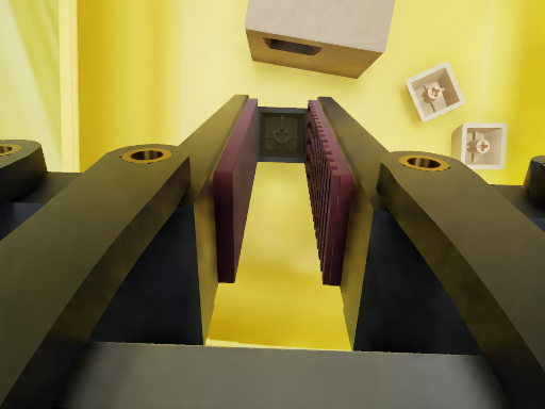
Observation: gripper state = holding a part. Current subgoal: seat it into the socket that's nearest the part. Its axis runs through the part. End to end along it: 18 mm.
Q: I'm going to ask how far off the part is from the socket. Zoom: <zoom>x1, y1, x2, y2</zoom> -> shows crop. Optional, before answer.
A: <zoom>220, 0, 400, 180</zoom>
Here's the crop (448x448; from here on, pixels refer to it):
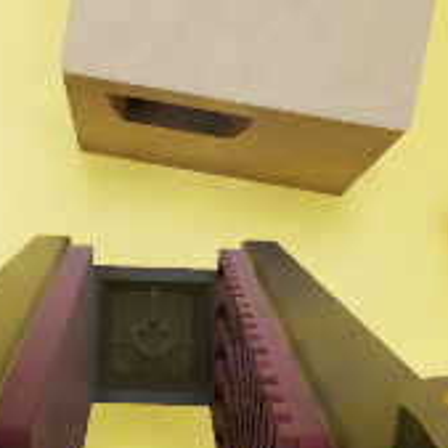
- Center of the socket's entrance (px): (178, 118)
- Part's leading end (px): (154, 272)
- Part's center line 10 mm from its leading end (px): (152, 346)
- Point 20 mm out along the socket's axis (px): (153, 268)
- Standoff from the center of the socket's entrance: 21 mm
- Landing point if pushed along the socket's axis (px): (181, 117)
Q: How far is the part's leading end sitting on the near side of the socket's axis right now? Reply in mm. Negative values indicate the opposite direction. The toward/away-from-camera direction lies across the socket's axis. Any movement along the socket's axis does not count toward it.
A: 1
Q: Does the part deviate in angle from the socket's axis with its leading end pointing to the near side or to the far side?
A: Far side
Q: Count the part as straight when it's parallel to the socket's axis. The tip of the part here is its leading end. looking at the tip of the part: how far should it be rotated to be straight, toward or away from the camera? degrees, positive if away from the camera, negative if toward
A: -5°
